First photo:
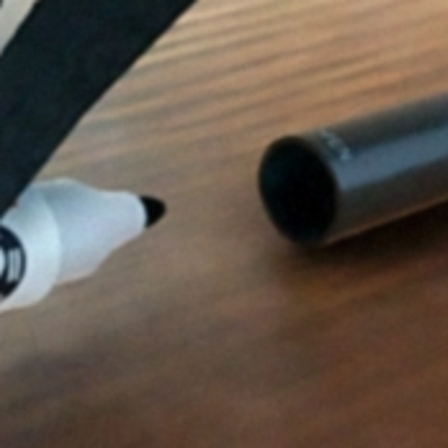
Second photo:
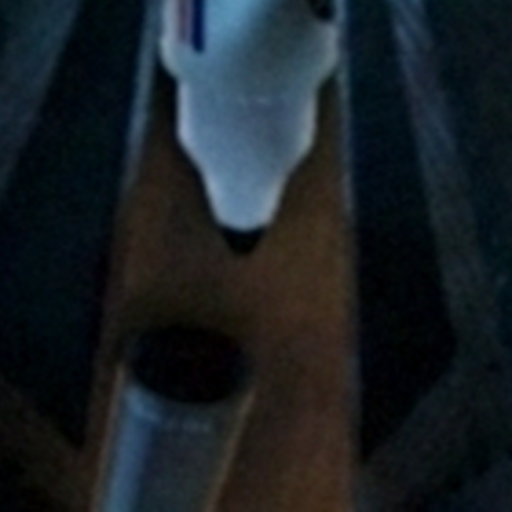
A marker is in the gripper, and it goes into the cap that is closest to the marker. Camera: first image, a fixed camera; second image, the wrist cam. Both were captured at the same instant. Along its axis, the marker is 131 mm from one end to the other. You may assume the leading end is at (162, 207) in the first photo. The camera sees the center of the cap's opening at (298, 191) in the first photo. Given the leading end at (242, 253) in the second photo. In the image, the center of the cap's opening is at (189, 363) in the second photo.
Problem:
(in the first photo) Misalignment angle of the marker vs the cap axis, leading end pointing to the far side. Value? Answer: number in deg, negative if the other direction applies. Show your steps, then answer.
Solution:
If it were straight, the marker would be seen about 51° from end-on
It's seen about 42° from end-on
Its back end leans 51 - 42 = 9° to the near side, so its leading end points to the far side
=> 9
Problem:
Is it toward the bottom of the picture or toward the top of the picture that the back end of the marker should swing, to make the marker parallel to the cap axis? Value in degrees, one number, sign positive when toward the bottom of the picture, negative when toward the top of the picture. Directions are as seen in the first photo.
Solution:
3
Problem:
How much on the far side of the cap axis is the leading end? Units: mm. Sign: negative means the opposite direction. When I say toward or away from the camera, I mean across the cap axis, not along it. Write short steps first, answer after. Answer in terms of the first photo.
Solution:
The first photo: leading end at (162, 207), cap at (298, 191)
The second photo: leading end at (242, 253), cap at (189, 363)
Let g be the gap along the axis, d the offset away from the first photo's camera, and s the offset downward in the first photo
s ≈ -3.5 mm
In the first photo it looks 17.0 mm out along the axis: 0.74 g + 0.67 d + 0.01 s = 17.0
In the second photo it looks 2.4 mm across the axis (right is positive): 0.94 d - 0.35 s = 2.4
Solving: g = 21.9 mm, d = 1.3 mm
=> 1.3
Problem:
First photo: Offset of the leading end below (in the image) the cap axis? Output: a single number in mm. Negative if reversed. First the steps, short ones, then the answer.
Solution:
Leading end at (162, 207), cap at (298, 191)
Gap along the axis ≈ 21.7 mm
Pushed straight in, it lands at (284, 168)
Its miss has a component of 26.1 px toward the top of the picture
Scale that way ≈ 7.47 px/mm
Offset = 26.1 / 7.47 = 3.5 mm
=> -3.5
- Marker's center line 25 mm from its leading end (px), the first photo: (27, 237)
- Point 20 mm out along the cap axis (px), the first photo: (186, 228)
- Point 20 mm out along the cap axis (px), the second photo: (219, 245)
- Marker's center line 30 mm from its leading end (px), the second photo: (250, 32)
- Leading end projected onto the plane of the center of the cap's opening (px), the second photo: (207, 383)
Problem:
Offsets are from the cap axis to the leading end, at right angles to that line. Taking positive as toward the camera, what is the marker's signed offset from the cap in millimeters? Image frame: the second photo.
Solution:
+2.8 mm
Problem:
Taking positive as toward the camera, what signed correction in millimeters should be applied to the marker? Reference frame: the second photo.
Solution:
-2.8 mm
